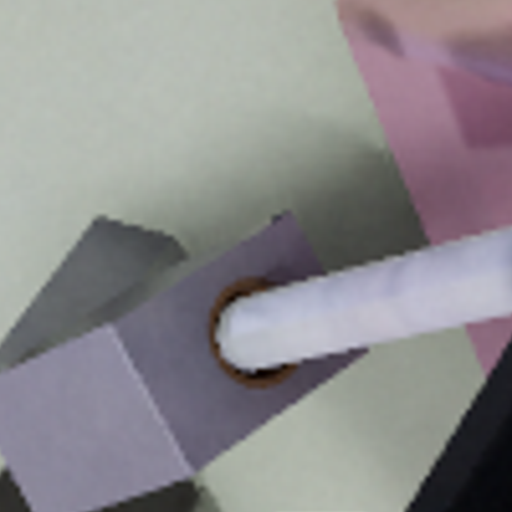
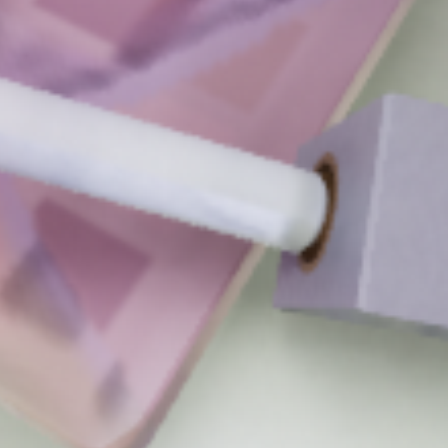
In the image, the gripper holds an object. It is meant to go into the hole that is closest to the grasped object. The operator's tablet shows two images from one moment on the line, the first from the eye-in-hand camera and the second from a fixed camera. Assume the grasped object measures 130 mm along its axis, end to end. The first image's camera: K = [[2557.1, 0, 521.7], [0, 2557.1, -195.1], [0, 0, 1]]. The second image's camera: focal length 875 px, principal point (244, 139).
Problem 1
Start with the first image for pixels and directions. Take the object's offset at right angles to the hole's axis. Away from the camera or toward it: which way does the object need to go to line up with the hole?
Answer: away
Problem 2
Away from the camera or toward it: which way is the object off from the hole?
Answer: toward
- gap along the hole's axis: 0 mm
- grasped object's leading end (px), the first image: (244, 334)
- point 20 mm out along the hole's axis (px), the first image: (360, 290)
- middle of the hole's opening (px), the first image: (257, 332)
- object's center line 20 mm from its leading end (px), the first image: (348, 309)
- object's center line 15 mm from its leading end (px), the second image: (157, 169)
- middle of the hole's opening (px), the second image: (316, 212)
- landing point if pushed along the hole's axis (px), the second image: (321, 217)
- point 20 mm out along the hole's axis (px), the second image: (101, 168)
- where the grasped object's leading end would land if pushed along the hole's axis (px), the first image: (242, 335)
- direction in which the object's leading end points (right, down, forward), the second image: [0.94, 0.28, 0.20]
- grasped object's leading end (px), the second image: (317, 216)
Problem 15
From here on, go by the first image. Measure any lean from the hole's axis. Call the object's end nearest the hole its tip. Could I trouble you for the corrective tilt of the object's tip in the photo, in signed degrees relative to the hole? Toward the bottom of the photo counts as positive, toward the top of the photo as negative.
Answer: +4°
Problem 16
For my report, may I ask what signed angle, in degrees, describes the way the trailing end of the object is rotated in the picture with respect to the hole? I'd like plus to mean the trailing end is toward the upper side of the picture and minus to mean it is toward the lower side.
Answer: -4°
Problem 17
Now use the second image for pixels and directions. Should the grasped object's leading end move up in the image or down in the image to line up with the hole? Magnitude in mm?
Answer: 0 mm
